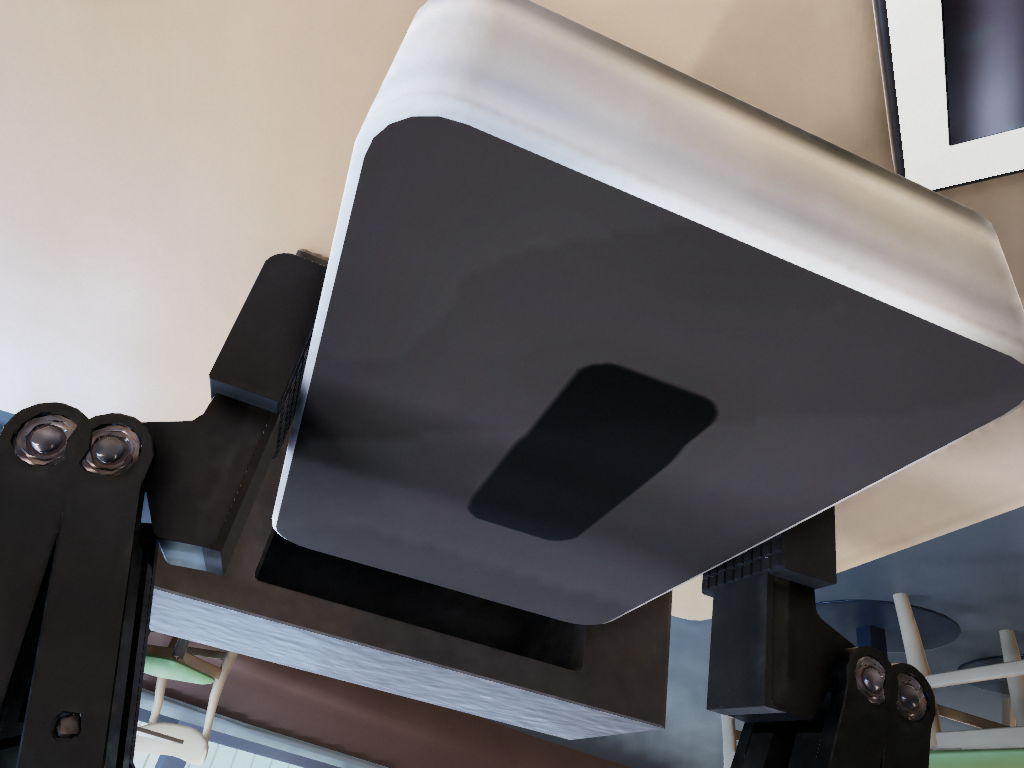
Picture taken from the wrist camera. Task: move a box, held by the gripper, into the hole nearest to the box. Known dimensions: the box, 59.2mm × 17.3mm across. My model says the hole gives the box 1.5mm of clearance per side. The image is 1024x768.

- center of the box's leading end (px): (449, 540)
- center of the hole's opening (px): (439, 573)
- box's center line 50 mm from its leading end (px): (564, 404)
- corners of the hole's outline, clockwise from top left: (294, 472), (593, 569), (581, 672), (252, 579)
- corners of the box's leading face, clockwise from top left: (316, 452), (591, 538), (582, 628), (282, 543)
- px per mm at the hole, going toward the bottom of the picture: 5.4
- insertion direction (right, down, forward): [-0.37, 0.46, 0.81]
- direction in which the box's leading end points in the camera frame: [-0.35, 0.51, 0.79]

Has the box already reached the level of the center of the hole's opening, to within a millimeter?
no
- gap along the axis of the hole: 9.1 mm
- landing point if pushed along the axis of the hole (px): (435, 554)
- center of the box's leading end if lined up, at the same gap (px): (453, 560)

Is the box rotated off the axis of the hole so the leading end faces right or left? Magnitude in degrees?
right, 1°

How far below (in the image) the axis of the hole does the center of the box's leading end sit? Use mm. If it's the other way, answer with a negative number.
-3.5

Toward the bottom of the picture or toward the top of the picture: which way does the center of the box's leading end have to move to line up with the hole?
down

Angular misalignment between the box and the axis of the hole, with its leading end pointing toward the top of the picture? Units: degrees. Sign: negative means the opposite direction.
-3

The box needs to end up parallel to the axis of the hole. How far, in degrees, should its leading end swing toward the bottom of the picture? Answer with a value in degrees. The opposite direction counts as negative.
-3

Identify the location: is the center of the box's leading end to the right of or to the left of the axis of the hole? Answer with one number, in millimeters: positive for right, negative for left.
-0.9

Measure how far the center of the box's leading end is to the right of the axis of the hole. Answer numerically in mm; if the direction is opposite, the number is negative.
-0.9
